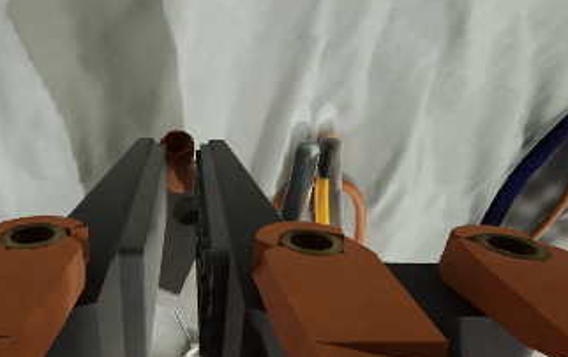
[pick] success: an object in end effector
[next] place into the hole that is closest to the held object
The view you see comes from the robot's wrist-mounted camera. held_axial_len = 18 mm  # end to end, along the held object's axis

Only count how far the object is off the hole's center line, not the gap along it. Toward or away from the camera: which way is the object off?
Toward the camera
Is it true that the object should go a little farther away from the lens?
Yes
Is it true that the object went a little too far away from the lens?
No
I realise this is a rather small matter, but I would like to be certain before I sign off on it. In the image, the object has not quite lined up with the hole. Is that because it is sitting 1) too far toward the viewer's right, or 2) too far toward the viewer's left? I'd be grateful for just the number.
1
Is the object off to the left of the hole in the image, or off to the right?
It's off to the right.
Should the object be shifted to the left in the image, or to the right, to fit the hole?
It should be shifted to the left.
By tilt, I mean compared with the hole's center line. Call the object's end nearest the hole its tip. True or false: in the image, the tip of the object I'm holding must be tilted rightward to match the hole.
True
